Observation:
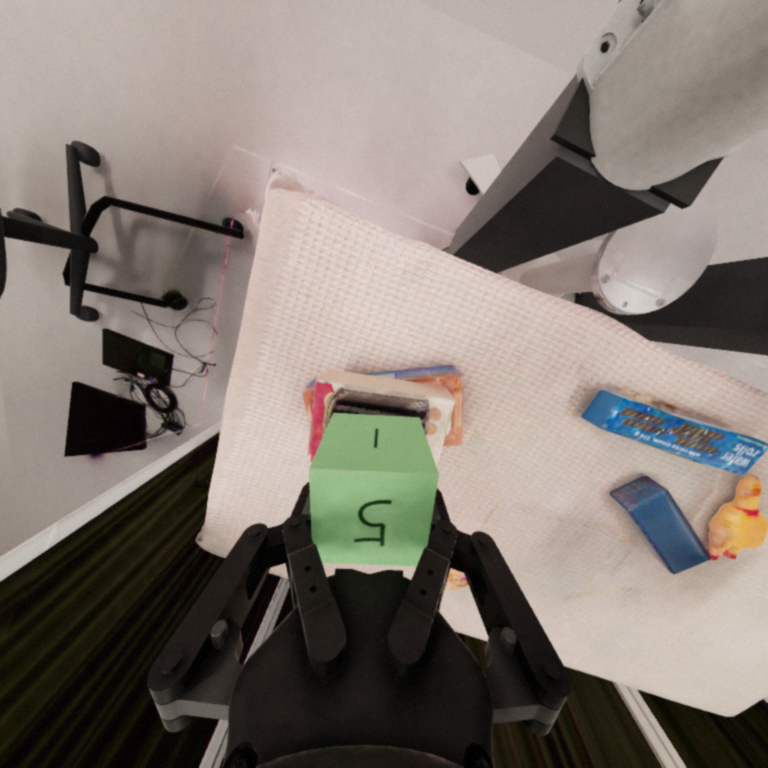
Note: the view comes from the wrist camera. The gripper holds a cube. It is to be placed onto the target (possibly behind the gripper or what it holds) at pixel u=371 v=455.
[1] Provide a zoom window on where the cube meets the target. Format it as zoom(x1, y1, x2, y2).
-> zoom(260, 340, 500, 580)
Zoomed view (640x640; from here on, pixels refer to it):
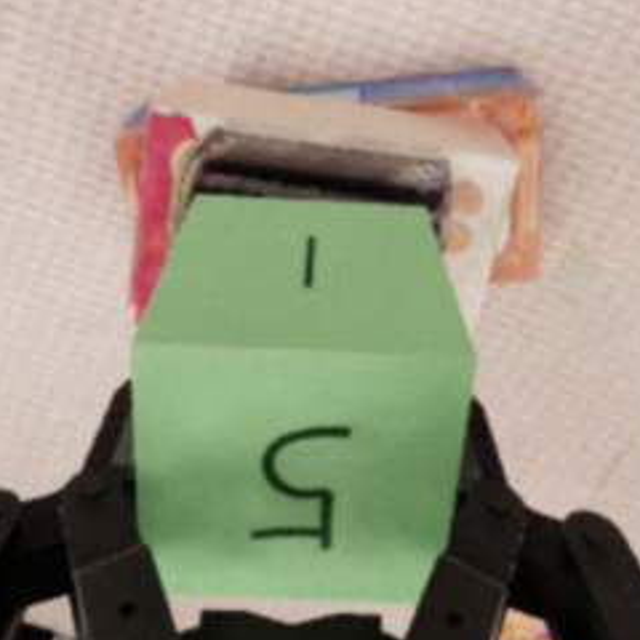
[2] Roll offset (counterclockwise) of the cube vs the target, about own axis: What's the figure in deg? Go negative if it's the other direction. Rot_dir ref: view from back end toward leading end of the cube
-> 4
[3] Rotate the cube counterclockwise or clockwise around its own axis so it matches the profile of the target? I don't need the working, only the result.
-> Clockwise
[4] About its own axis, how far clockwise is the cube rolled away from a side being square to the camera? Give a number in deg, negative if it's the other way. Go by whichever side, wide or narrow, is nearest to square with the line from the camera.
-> 1
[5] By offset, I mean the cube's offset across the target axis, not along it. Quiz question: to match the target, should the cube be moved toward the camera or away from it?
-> Away from it
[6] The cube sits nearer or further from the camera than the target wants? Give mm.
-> Nearer, 8.9 mm.
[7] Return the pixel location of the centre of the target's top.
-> (296,306)
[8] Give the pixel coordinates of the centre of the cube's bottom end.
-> (305,299)
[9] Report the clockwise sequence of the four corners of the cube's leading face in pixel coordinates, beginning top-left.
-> (194,193), (426,205), (403,393), (195,384)
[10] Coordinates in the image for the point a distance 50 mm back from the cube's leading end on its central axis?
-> (300,418)
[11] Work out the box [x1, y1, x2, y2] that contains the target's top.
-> [157, 180, 451, 420]
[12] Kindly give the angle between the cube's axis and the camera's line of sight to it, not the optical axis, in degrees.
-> 34 degrees
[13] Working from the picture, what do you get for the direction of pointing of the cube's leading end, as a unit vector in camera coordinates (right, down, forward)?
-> [-0.01, -0.31, 0.95]
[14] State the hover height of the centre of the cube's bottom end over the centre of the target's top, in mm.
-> 8.5 mm
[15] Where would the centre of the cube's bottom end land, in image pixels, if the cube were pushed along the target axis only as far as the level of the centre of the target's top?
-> (307,284)
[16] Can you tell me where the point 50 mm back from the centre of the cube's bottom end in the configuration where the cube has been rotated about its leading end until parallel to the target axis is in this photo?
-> (288,414)
